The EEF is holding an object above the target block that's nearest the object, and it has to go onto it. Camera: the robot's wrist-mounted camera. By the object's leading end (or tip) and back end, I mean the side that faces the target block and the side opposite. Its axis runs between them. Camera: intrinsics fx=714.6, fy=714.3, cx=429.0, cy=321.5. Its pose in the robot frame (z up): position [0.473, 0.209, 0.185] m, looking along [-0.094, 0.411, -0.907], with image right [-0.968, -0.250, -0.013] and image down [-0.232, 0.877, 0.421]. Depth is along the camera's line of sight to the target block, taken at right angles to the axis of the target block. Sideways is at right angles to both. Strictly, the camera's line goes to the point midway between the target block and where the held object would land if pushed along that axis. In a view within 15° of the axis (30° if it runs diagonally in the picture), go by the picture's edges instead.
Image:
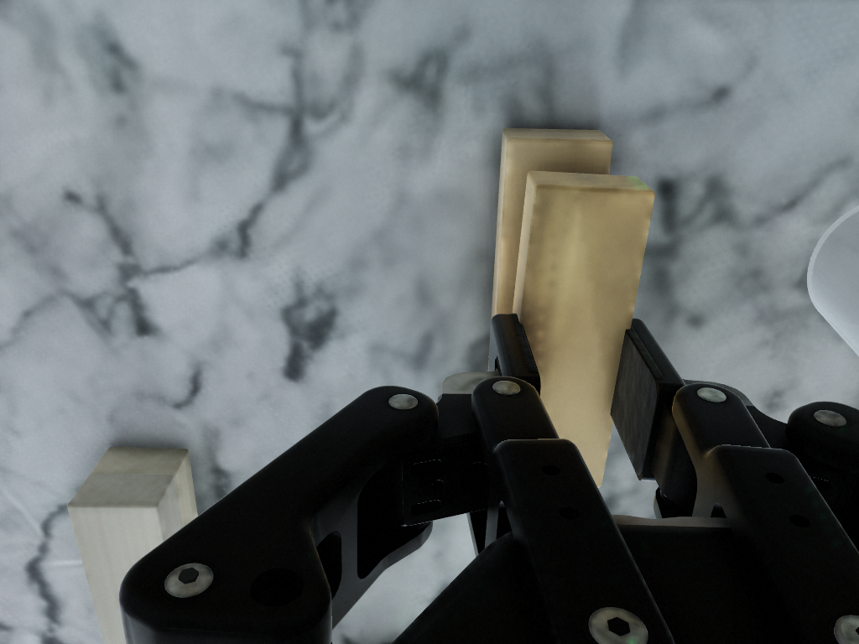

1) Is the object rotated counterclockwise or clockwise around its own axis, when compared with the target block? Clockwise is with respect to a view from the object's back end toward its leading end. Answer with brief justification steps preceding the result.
Across its leading end, its midline runs from [510, 322] to [612, 327]
Matched to the target block, that would run from [510, 323] to [612, 325]
So it's rolled about 2° clockwise
Answer: clockwise

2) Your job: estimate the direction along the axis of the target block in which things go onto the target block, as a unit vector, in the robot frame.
[0.00, 0.00, -1.00]

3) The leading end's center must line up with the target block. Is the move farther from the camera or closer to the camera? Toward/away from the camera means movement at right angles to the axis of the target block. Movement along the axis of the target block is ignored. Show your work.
Leading end at [561, 324], target block at [547, 288]
Gap along the axis ≈ 11.0 mm
Pushed straight on, it lands at [554, 306]
Its miss has a component of 20.3 px farther from the camera
Scale that way ≈ 3.53 px/mm
Offset = 20.3 / 3.53 = 5.8 mm
Answer: closer

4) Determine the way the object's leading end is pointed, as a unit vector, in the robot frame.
[0.00, 0.02, -1.00]

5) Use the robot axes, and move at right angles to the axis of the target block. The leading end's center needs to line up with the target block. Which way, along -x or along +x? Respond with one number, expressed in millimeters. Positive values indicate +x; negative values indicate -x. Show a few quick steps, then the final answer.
Move right ≈ -0.2 mm, along [-0.80, -0.59, 0.00]
Move farther from the camera ≈ -5.7 mm, along [-0.59, 0.80, 0.00]
x: -0.2 × -0.8 + -5.7 × -0.59 = 3.5 mm
Answer: +3.5

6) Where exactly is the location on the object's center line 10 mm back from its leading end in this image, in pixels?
[568, 342]

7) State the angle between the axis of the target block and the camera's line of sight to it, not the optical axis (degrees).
24°

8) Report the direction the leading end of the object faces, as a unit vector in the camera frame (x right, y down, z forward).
[0.01, -0.41, 0.91]

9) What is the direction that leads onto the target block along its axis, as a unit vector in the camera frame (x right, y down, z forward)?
[0.01, -0.42, 0.91]
